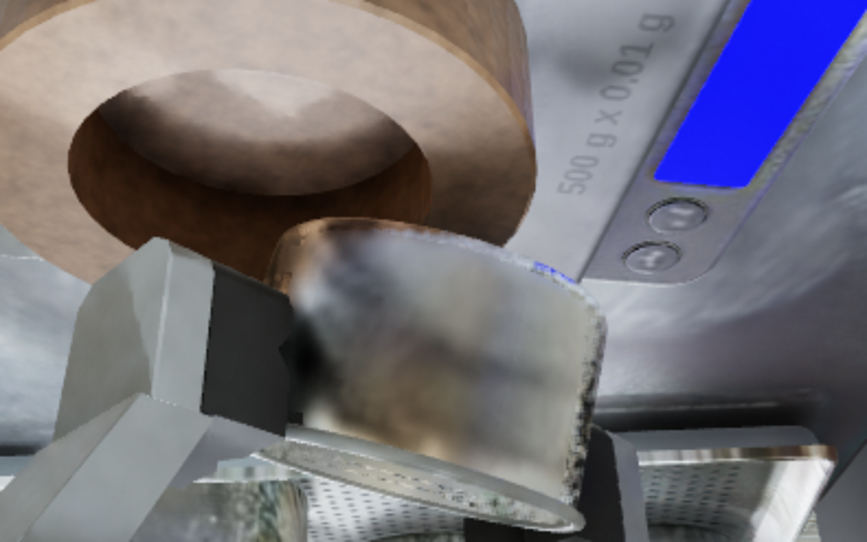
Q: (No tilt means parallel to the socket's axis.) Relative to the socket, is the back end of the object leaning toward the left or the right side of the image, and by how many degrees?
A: Toward the left side, 13 degrees
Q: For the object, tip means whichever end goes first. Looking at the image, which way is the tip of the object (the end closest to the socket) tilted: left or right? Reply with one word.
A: right
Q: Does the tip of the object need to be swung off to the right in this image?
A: No.
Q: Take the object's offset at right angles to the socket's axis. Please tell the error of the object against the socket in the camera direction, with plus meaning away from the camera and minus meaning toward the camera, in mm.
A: +1.2 mm
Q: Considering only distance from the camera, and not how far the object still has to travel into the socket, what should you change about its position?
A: Move it closer to the camera
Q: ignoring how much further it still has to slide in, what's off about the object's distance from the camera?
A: it's too far
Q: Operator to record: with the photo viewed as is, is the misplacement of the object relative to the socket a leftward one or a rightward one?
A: Rightward
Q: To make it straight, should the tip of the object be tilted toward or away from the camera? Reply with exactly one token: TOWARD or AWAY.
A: AWAY
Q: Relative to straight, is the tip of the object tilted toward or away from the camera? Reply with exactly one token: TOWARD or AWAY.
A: TOWARD
